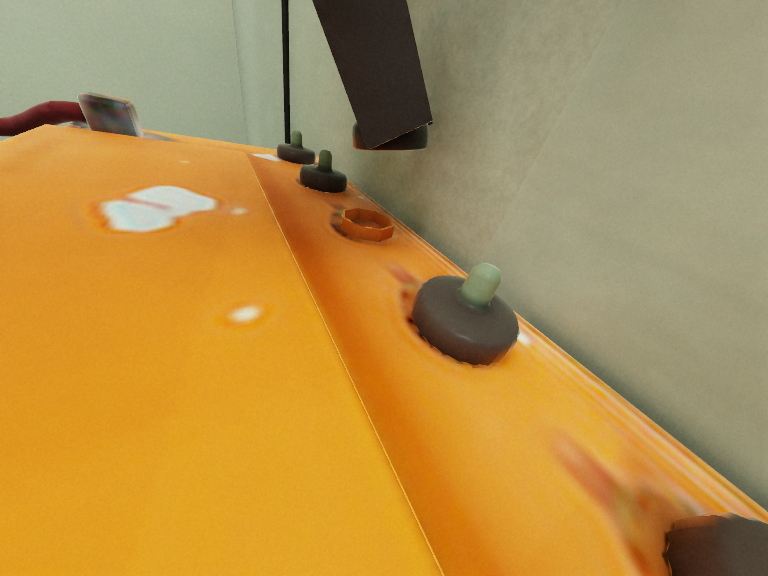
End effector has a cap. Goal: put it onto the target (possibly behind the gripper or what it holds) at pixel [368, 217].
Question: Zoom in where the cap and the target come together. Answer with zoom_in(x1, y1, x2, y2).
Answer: zoom_in(310, 100, 490, 280)
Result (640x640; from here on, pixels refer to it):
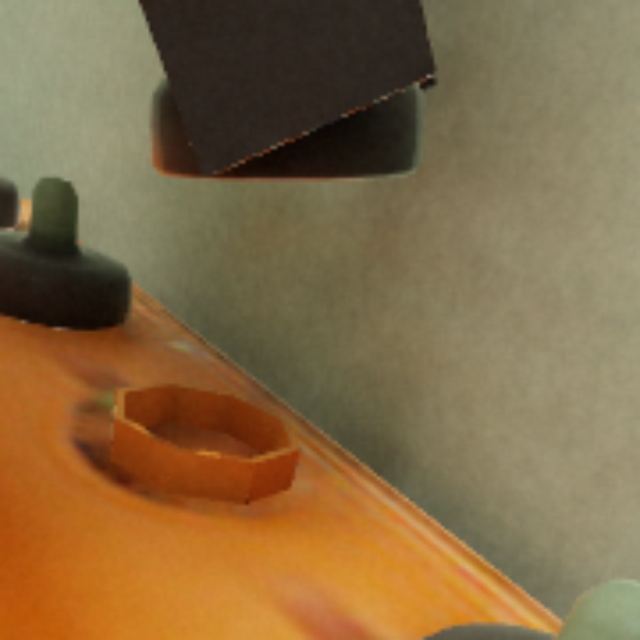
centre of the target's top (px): (207, 418)
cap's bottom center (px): (286, 172)
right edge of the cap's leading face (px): (419, 172)
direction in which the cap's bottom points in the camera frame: [0.00, 0.83, 0.56]
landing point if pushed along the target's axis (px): (234, 417)
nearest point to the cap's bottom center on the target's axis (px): (256, 166)
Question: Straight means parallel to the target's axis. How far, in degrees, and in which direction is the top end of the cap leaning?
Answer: 13° to the left
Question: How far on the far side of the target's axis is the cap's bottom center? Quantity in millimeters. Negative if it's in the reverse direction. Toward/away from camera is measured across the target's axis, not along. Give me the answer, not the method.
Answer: 3.5
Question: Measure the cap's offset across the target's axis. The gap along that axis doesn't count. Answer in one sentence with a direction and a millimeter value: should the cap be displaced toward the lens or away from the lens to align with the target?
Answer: It should be displaced 3.5 mm toward the lens.
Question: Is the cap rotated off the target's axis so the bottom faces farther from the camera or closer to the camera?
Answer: closer
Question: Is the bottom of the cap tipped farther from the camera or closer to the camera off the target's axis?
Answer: closer
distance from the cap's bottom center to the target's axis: 5.4 mm
